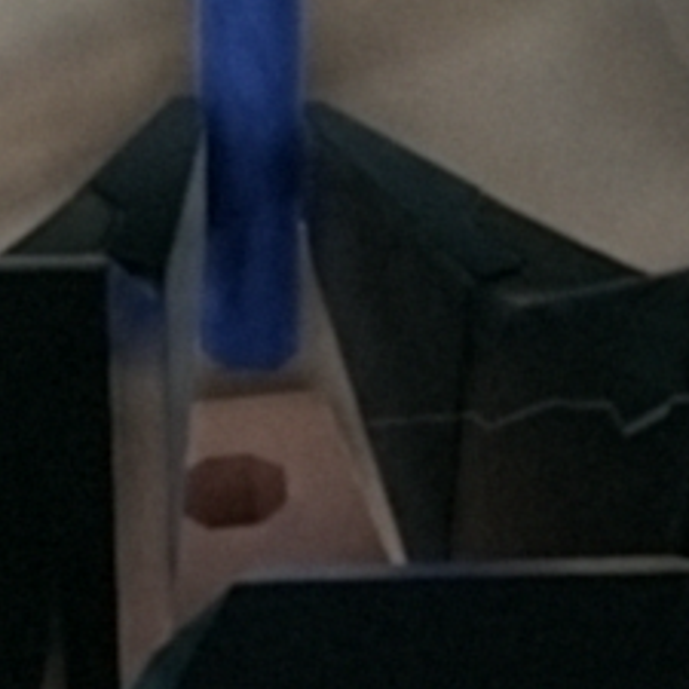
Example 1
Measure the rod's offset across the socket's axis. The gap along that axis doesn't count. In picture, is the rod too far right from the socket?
Yes
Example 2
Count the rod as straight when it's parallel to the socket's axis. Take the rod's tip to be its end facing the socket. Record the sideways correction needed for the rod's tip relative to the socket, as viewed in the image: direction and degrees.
Right, 6.5°
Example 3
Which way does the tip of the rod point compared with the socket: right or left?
Left
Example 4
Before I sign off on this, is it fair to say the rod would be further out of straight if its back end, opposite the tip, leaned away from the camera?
No
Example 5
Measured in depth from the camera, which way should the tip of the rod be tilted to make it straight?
Toward the camera
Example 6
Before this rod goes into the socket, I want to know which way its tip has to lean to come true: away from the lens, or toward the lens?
Toward the lens
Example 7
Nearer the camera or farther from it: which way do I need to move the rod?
Nearer the camera.
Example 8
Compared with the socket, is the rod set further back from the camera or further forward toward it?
Further back
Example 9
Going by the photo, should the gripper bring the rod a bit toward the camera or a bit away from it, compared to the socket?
A bit toward the camera, 3.3 mm.
